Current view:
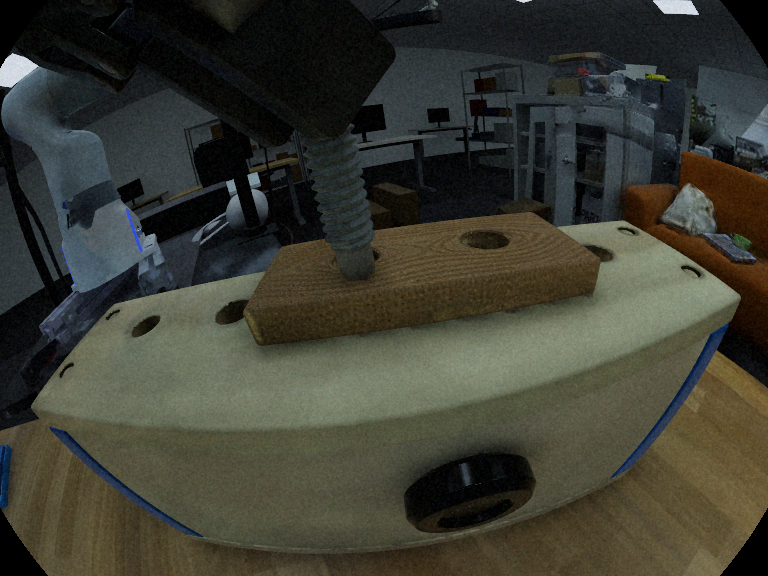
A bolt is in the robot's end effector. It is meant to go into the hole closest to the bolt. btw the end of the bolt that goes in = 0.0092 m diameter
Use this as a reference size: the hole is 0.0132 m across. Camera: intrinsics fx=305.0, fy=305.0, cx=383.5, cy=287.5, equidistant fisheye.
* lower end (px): (358, 272)
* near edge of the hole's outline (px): (356, 268)
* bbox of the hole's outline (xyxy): [330, 247, 379, 269]
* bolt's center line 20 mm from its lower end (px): (339, 191)
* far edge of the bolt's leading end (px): (356, 264)
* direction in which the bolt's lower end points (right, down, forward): [0.16, 0.83, 0.54]
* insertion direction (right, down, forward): [0.14, 0.85, 0.50]
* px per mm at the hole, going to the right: 3.7
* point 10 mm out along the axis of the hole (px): (347, 222)
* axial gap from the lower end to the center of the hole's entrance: 0.4 mm
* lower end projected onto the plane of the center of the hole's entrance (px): (358, 273)

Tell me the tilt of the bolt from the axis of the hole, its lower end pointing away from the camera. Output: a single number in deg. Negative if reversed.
2.0

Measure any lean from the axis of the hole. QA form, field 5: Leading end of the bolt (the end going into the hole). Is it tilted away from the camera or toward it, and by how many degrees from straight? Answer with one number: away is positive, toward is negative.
2.0°

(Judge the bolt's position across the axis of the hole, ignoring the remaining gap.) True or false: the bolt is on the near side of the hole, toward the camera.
True

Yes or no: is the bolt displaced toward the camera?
Yes

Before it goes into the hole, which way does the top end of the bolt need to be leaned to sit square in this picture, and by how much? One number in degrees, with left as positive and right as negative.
-1.8°
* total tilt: 2.7 degrees
